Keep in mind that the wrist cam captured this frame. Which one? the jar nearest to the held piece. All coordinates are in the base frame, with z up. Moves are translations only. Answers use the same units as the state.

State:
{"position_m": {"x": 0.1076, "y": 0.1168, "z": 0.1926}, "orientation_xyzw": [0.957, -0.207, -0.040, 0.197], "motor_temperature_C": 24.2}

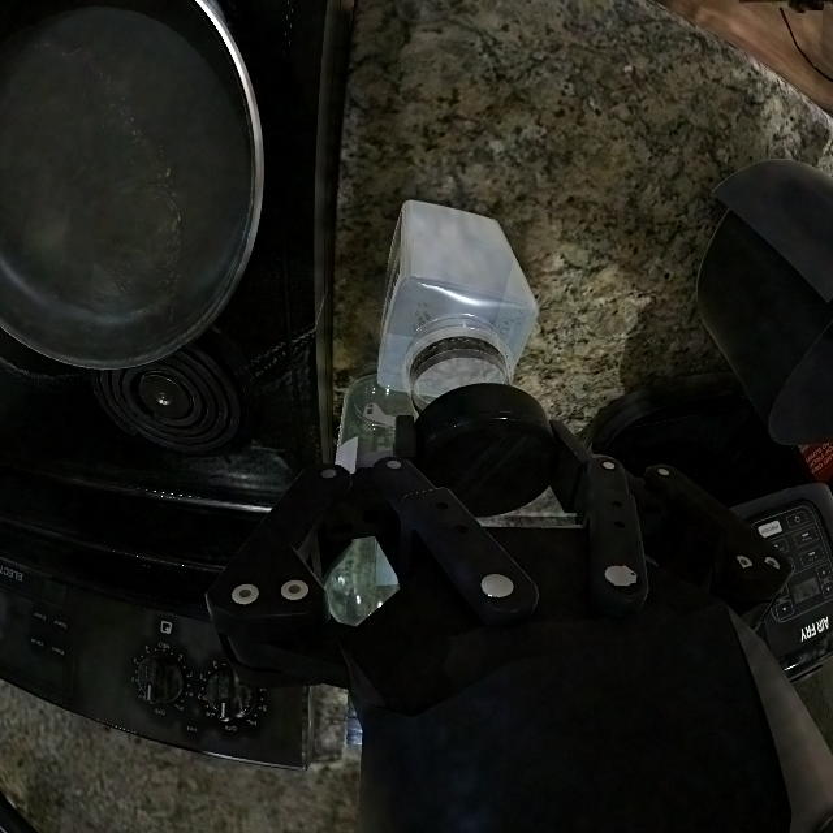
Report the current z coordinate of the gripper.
0.1926 m
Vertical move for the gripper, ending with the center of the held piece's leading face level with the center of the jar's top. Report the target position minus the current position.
{"x": 0.0000, "y": 0.0000, "z": -0.0340}
